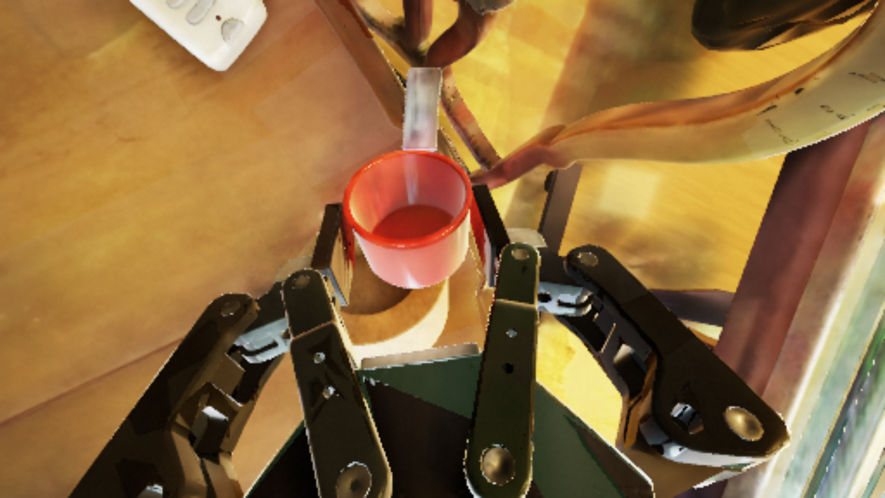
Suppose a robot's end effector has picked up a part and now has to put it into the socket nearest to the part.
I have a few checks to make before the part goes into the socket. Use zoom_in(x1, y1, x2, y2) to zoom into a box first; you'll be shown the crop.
zoom_in(290, 120, 630, 460)
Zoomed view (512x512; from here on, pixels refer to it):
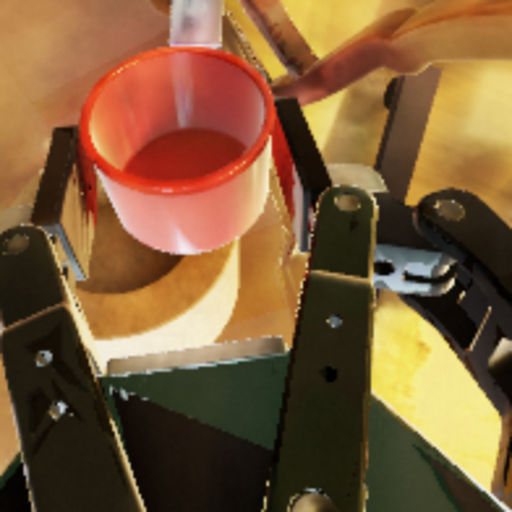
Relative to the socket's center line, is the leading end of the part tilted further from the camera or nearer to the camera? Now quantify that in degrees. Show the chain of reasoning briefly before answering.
Leading end at (190, 186)
30 mm back along its center line: (179, 122)
If it were straight, that would be at (181, 121)
The difference has a component of 0.5 px nearer to the camera
At about 2.71 px/mm, that's 0.5 / 2.71 = 0.2 mm
Its tail end leans asin(0.2 / 30) = 0° that way
Answer: 0°
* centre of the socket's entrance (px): (119, 223)
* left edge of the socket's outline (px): (42, 243)
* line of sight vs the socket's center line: 34°
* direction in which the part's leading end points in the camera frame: [0.04, 0.56, 0.83]
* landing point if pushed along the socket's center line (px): (193, 204)
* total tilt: 1°
